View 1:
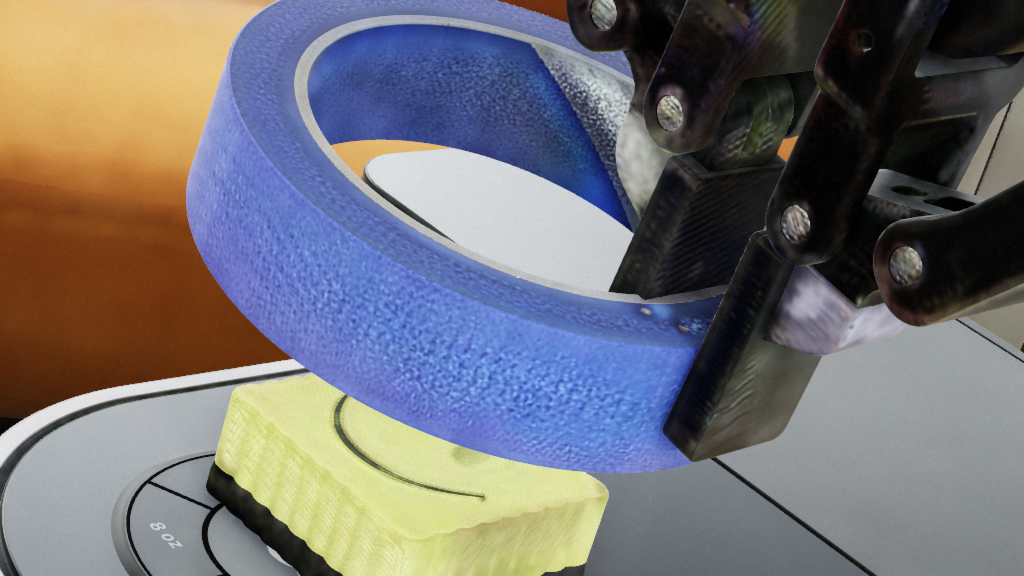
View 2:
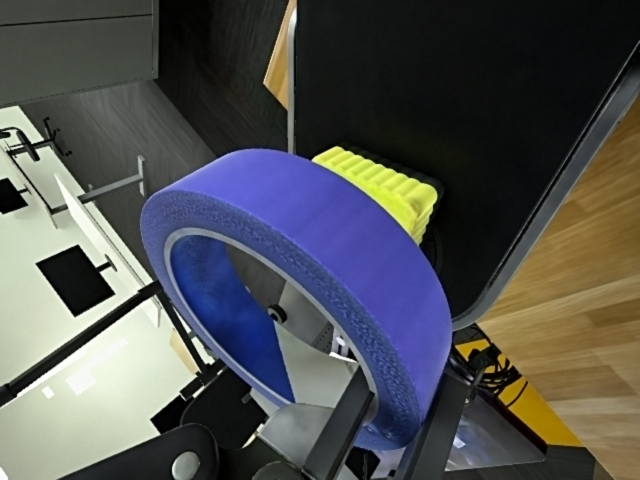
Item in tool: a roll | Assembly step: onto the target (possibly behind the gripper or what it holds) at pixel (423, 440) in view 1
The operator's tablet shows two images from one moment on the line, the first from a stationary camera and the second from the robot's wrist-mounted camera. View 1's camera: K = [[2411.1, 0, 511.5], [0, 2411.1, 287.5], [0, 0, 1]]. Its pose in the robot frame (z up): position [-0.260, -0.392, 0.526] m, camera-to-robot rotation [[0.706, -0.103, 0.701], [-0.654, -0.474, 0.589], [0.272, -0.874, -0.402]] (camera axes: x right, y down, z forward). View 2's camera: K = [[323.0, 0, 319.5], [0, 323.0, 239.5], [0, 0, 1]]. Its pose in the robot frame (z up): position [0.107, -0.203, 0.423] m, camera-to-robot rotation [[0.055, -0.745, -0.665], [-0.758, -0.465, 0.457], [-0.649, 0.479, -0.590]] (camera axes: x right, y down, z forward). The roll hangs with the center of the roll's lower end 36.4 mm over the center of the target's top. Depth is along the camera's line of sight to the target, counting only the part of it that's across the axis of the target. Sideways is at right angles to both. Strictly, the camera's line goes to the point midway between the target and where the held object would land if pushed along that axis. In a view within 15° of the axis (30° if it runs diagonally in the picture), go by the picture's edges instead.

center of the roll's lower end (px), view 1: (487, 271)
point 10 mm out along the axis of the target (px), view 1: (438, 391)
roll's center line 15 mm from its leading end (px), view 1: (517, 197)
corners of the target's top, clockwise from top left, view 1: (222, 385), (434, 350), (621, 494), (409, 545)
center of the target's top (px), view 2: (353, 228)
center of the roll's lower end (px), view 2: (303, 286)
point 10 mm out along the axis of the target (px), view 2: (338, 239)
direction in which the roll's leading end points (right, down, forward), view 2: [0.54, -0.56, 0.63]
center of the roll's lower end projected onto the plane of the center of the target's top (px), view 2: (361, 238)
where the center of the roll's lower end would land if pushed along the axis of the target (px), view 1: (430, 457)

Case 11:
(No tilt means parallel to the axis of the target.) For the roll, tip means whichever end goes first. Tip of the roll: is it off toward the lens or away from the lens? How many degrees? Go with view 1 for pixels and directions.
Away from the lens, 7°

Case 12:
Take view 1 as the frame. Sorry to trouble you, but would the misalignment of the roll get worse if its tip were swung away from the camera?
Yes

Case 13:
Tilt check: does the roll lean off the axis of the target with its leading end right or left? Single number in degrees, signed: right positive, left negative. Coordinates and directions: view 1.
-5

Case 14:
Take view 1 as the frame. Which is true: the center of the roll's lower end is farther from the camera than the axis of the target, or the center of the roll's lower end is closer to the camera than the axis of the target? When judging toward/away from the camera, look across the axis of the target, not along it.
closer

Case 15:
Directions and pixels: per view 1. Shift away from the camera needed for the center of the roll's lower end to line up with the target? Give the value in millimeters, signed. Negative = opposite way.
5.1

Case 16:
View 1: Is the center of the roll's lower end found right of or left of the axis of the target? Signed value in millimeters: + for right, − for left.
2.0

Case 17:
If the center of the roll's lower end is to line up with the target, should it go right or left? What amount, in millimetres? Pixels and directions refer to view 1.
2.0 mm left
